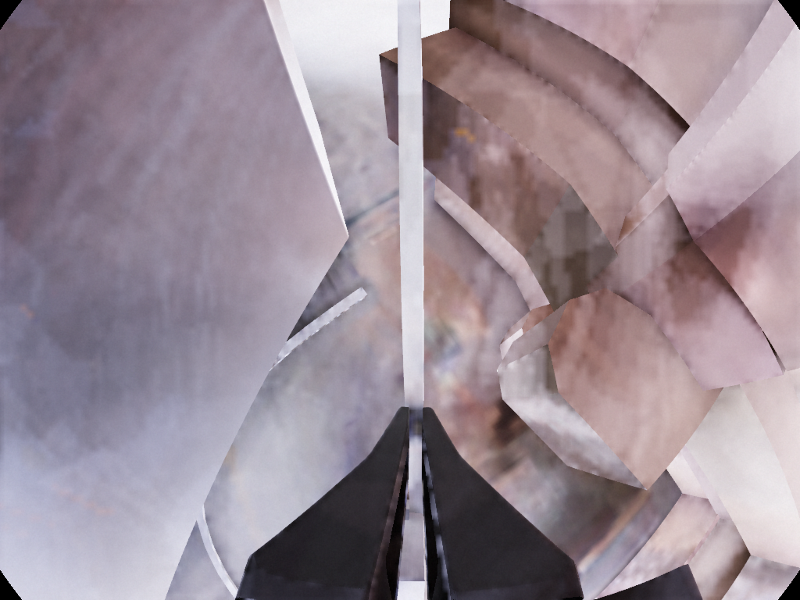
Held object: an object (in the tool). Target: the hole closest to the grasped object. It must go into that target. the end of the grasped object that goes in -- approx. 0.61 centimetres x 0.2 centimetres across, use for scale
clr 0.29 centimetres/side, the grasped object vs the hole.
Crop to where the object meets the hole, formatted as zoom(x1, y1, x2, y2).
zoom(360, 420, 490, 550)
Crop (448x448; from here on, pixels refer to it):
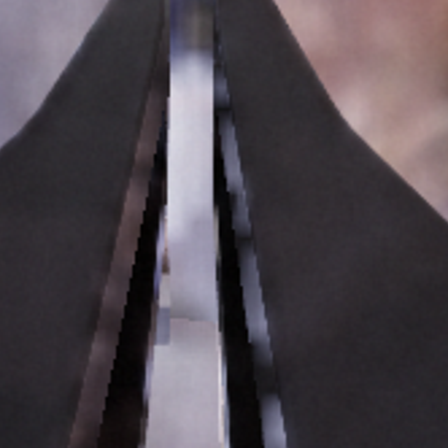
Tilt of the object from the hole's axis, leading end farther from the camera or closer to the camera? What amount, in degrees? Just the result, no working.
Farther, 13°
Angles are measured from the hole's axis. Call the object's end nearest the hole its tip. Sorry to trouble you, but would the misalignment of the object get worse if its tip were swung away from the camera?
Yes
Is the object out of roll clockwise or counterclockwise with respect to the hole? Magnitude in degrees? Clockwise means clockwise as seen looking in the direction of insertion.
Clockwise, 8°
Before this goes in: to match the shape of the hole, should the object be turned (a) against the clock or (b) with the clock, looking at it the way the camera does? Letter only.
a
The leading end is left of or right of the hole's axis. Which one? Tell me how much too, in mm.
Right, 9 mm
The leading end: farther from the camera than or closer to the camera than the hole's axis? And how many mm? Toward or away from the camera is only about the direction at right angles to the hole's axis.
Closer, 1 mm
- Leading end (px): (195, 314)
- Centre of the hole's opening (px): (123, 324)
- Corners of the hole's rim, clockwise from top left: (80, 304), (170, 306), (169, 344), (75, 342)
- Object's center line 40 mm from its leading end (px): (197, 109)
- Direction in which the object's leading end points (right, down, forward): [0.03, 0.94, 0.34]
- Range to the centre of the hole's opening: 15.9 cm
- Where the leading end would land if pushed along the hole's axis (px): (195, 328)
